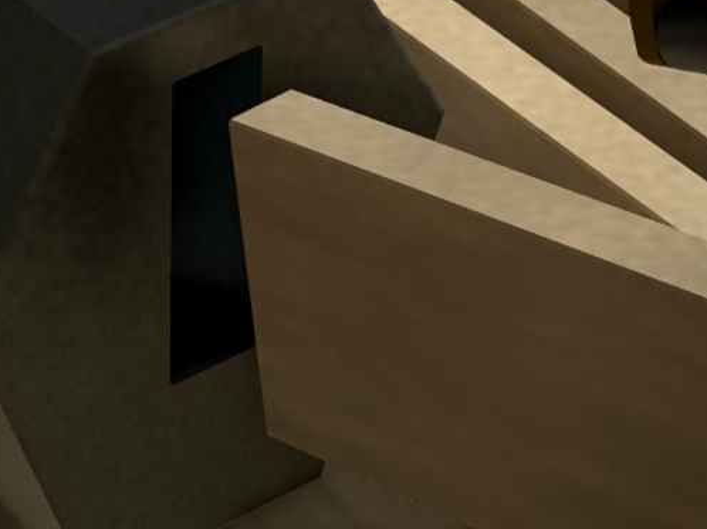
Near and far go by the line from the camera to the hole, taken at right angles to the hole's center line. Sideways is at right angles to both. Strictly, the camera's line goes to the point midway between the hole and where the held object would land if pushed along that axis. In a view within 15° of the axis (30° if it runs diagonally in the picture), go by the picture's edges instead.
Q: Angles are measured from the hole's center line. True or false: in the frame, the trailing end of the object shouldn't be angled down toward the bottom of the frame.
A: False
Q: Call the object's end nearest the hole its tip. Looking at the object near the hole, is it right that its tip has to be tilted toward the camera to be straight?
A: Yes
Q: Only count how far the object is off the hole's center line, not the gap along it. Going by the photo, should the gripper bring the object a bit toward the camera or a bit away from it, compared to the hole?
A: A bit toward the camera, 2 mm.
